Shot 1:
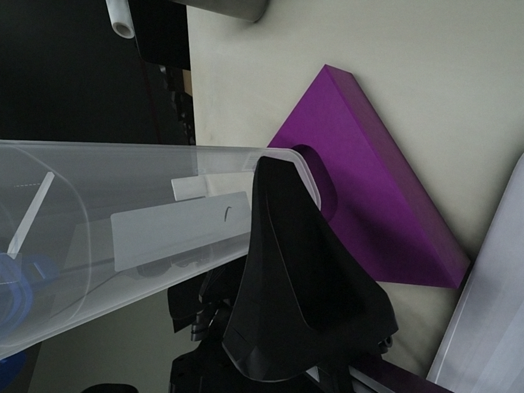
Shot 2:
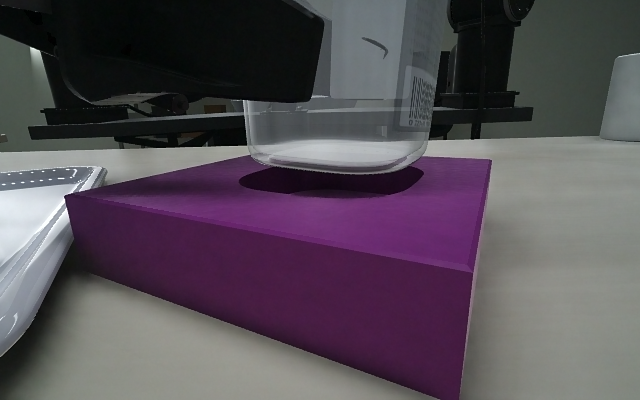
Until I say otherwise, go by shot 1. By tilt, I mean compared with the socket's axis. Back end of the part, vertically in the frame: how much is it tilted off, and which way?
1.9°, up

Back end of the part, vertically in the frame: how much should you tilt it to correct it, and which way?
1.9°, down

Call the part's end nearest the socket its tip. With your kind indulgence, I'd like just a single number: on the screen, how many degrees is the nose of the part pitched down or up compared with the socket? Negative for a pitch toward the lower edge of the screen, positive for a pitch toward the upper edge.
-1.9°

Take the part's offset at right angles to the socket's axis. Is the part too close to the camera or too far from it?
Too far

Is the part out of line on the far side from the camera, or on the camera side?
On the far side from the camera, 4.2 mm.

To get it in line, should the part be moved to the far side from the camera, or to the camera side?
To the camera side, 4.2 mm.
